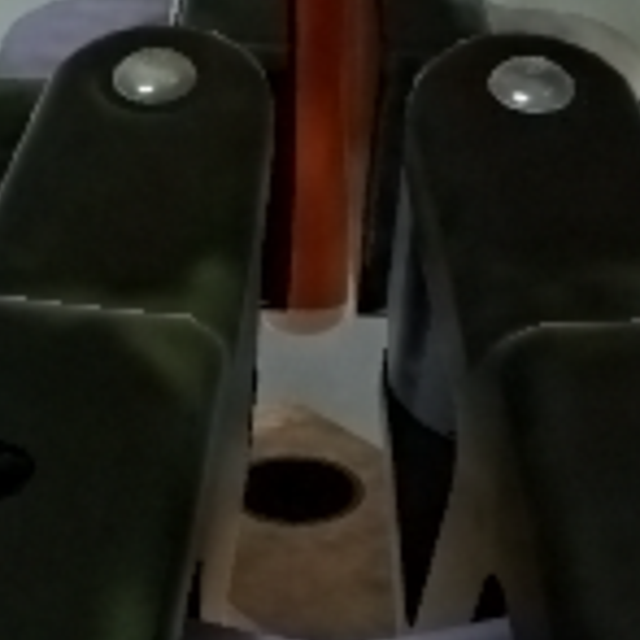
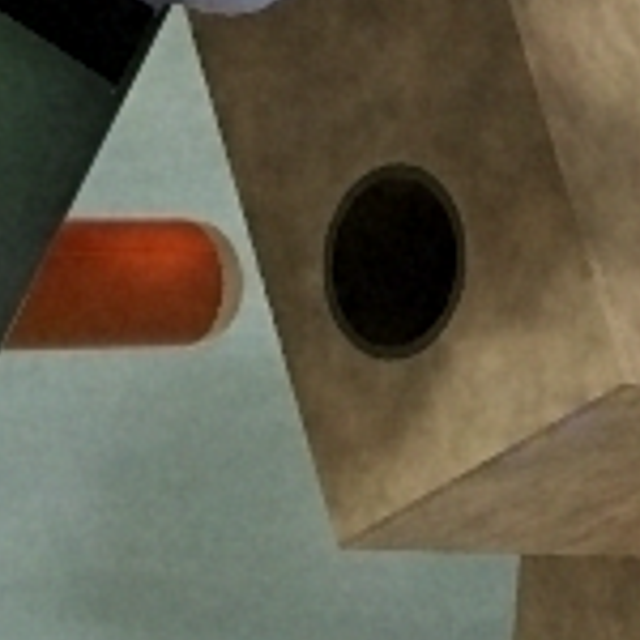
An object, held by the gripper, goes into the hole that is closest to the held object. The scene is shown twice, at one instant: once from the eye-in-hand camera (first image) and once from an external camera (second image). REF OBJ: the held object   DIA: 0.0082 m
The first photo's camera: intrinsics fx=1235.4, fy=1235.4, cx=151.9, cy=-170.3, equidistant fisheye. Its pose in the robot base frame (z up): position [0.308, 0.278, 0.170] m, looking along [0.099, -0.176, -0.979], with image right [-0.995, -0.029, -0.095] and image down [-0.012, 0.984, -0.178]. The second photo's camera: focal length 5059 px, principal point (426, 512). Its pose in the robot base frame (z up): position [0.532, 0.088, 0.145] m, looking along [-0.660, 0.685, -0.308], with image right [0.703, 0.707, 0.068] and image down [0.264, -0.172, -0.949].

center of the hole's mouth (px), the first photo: (294, 489)
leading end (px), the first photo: (302, 322)
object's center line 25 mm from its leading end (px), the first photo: (315, 53)
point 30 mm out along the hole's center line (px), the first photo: (309, 194)
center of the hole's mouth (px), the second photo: (393, 262)
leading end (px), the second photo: (208, 282)
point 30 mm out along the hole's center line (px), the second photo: (63, 234)
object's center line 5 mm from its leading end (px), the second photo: (150, 283)
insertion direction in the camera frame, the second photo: [0.68, 0.02, 0.73]
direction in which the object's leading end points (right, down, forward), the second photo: [0.70, -0.04, 0.71]
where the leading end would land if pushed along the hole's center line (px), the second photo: (387, 296)
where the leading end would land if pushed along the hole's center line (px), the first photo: (293, 476)

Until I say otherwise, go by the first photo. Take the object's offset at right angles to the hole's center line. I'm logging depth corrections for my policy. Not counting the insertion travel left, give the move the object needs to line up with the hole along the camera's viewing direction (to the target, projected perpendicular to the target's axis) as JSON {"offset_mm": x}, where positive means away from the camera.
{"offset_mm": -2}

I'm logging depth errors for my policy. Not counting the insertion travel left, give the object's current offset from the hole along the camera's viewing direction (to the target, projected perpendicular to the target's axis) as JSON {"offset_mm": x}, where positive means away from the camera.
{"offset_mm": 2}

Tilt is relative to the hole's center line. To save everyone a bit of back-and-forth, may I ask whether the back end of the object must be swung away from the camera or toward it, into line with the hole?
Toward

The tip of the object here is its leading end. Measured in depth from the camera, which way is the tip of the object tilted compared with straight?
Toward the camera
